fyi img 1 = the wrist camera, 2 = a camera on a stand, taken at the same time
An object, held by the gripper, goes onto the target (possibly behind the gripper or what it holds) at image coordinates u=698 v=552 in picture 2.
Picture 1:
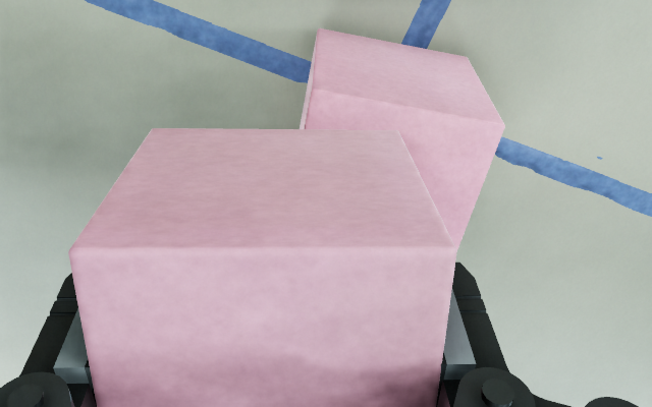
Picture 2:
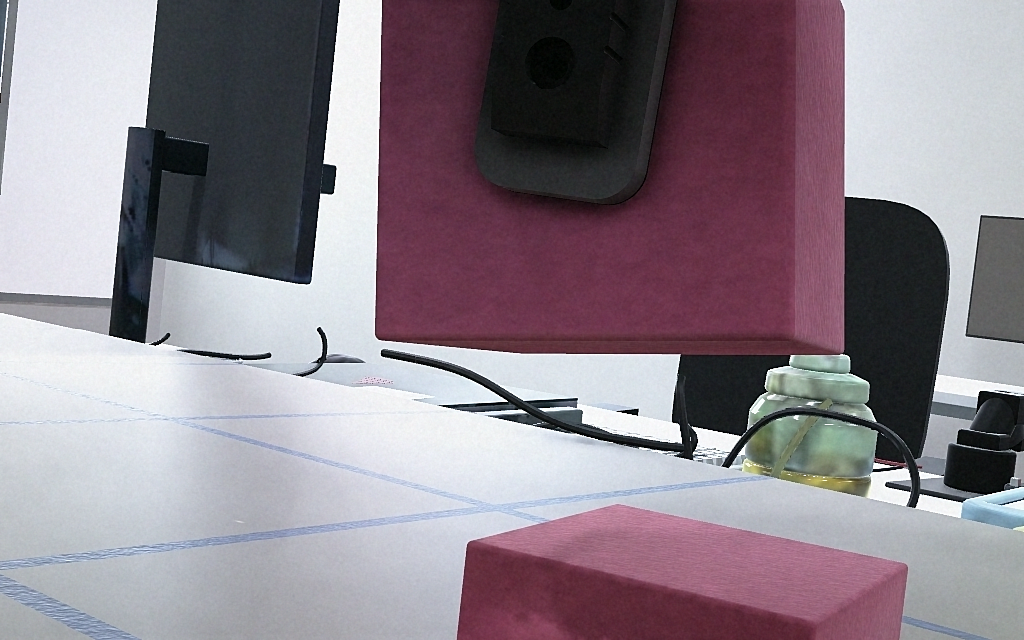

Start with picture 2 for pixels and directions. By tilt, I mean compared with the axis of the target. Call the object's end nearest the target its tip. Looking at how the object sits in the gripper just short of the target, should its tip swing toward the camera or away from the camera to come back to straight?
Its tip should swing 5.0° away from the camera.
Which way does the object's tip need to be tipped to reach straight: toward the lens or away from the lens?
Away from the lens, by 5.0°.
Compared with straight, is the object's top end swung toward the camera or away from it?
The top end is swung away from the camera.
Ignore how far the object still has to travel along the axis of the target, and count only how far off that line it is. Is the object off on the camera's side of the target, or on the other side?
the camera's side
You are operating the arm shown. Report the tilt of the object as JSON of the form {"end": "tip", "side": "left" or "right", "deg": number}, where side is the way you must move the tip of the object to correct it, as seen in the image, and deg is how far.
{"end": "tip", "side": "left", "deg": 6.0}
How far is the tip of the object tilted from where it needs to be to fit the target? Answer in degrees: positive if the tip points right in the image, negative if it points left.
+6.0°
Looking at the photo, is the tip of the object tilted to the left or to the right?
To the right.
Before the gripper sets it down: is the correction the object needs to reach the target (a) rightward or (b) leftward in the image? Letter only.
a
